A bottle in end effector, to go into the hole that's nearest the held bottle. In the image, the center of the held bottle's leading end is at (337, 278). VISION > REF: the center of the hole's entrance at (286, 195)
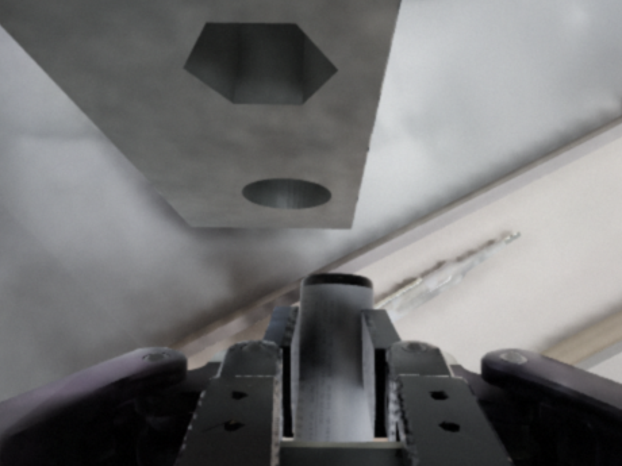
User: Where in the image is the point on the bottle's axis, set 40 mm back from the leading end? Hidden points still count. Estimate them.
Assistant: (334, 408)
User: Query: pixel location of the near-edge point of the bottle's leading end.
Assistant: (339, 272)
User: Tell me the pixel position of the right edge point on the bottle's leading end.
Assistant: (373, 279)
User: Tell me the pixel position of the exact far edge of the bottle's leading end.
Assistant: (335, 284)
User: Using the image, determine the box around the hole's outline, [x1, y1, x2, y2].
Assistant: [241, 178, 331, 209]
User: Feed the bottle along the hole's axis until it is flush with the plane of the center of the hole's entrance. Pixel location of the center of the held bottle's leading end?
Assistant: (338, 203)
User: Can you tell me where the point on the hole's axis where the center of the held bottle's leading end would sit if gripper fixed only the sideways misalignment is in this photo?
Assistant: (283, 273)
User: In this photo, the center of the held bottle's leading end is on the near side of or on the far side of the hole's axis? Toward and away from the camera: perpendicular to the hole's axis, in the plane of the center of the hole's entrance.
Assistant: far side
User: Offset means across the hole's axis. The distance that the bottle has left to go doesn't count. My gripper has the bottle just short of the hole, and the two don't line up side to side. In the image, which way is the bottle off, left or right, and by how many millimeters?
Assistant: Right, 17.2 mm
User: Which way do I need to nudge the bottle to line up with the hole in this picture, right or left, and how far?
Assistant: Left, 17.2 mm
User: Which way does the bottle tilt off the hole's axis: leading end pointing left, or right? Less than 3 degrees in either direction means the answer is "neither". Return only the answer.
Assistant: neither
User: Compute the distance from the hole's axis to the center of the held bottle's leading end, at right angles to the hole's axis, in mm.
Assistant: 18.8 mm
